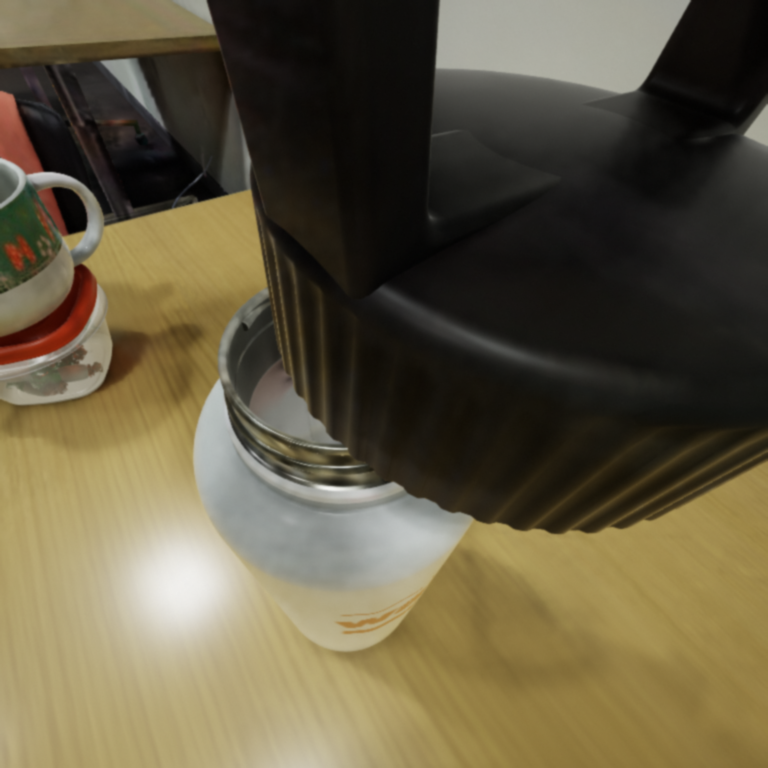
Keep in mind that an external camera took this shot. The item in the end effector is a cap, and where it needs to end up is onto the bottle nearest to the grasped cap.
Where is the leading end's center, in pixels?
(497, 315)

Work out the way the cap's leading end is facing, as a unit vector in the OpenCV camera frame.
[-0.09, 0.62, 0.78]

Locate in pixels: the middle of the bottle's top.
(345, 342)

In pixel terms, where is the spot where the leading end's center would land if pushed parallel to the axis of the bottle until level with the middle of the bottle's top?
(460, 411)

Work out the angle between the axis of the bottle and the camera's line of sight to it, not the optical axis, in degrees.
44

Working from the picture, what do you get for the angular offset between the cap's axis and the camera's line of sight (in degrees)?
52

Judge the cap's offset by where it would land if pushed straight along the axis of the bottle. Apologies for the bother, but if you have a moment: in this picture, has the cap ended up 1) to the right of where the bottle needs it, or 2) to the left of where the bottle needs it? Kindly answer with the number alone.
1

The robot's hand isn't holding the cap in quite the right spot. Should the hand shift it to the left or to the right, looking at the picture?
It should shift it to the left.

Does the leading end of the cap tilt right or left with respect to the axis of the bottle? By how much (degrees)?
1° left

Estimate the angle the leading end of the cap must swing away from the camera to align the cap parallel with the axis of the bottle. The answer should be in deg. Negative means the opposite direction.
1

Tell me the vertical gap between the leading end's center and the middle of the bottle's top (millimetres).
27

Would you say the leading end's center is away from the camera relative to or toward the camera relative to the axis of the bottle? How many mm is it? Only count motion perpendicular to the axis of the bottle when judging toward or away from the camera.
15 mm toward
